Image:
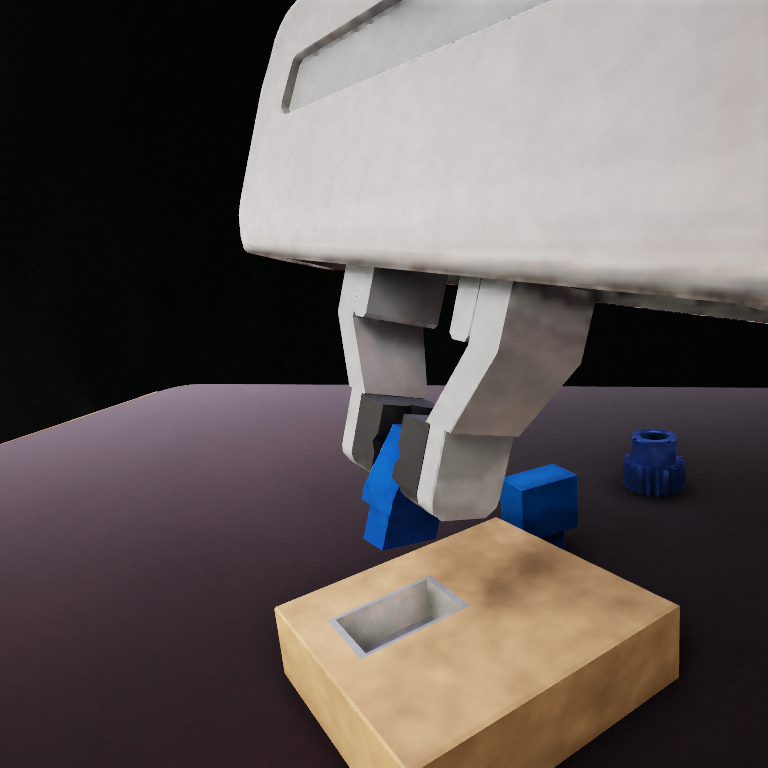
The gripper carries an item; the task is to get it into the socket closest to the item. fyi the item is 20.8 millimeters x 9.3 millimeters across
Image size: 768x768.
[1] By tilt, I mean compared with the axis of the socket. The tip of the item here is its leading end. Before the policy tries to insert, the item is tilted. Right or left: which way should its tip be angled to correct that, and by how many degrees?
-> Right, 17 degrees
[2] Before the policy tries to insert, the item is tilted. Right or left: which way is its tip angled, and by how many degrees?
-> Left, 17 degrees
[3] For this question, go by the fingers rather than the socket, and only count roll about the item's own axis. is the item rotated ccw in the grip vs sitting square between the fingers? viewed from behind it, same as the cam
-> yes
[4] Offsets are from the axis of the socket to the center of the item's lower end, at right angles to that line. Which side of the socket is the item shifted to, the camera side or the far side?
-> The far side, 2 mm.
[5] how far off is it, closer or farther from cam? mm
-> farther, 2 mm
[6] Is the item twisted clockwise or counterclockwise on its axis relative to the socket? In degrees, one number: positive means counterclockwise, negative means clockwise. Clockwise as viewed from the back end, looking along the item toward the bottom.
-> 12
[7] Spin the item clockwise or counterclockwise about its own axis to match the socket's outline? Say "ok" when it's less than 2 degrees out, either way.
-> Clockwise
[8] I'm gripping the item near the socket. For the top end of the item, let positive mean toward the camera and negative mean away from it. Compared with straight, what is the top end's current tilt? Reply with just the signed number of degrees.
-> -4
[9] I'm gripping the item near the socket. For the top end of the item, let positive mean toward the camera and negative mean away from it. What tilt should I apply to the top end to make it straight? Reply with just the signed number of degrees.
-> 4
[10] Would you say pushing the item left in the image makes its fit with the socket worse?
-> No
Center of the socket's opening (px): [399, 612]
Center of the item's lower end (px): [400, 538]
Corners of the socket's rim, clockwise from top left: [334, 620], [427, 579], [463, 605], [365, 653]
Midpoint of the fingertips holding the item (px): [410, 492]
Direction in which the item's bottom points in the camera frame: [-0.19, 0.97, 0.14]
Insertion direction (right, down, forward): [0.10, 0.97, 0.22]
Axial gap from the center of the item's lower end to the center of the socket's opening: 17 mm
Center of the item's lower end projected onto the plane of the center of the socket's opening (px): [407, 607]
